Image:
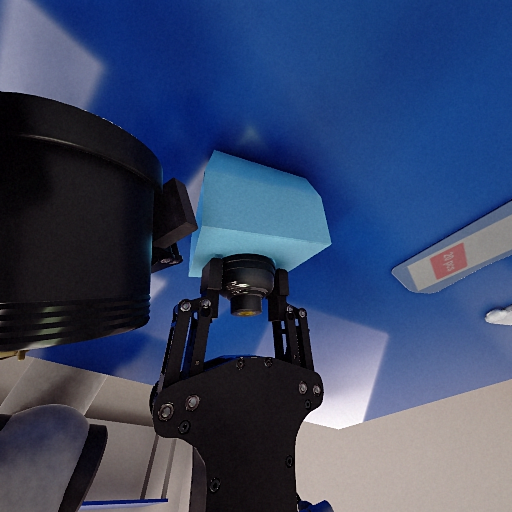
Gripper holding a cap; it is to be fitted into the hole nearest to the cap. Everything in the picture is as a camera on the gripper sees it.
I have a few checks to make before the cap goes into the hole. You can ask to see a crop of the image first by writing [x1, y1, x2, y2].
[180, 230, 290, 340]
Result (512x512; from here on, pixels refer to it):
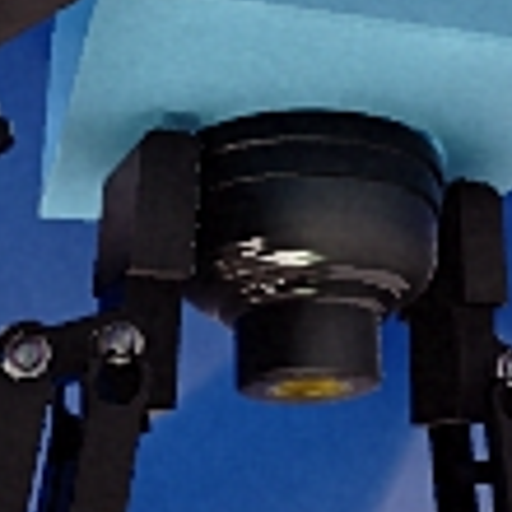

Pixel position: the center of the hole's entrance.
(300, 169)

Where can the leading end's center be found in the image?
(301, 173)

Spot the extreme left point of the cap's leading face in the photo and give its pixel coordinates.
(158, 178)

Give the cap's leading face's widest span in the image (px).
285

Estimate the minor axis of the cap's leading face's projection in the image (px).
120

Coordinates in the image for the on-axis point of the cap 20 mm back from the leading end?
(306, 306)

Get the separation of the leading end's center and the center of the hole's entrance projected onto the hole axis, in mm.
2

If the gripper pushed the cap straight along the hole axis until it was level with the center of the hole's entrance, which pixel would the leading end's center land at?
(301, 162)

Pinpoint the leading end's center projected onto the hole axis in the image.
(300, 179)

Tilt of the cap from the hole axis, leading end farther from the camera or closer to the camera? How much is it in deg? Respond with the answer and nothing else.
5° farther

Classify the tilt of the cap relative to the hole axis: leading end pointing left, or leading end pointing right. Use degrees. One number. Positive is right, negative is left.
0

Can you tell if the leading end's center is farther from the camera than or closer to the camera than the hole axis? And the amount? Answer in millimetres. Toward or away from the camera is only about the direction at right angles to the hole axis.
3 mm closer
